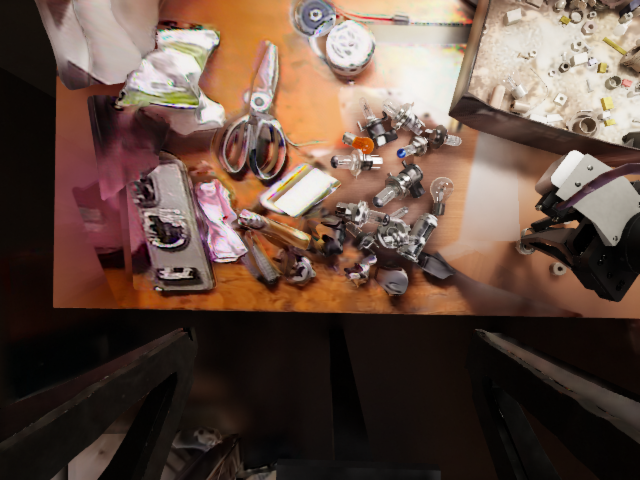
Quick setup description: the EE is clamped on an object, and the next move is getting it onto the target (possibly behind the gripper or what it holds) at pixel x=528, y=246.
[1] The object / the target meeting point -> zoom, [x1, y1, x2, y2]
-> [480, 190, 580, 290]
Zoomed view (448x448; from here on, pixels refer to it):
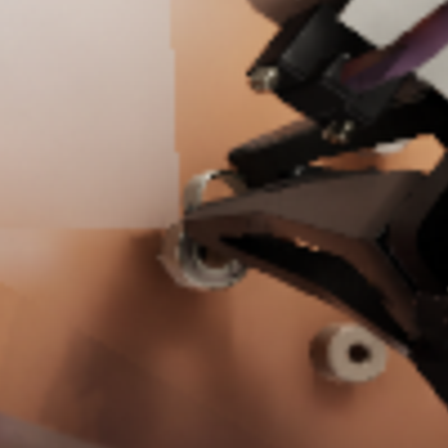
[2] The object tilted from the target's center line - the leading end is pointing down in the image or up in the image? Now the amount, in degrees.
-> down, 4°
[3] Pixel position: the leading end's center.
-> (210, 202)
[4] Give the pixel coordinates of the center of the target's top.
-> (216, 252)
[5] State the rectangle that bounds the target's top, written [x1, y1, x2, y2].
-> [178, 214, 254, 289]
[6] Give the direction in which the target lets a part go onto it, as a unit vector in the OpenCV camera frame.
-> [0.02, 0.05, 1.00]
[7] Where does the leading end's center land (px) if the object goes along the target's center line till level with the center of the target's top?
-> (203, 203)
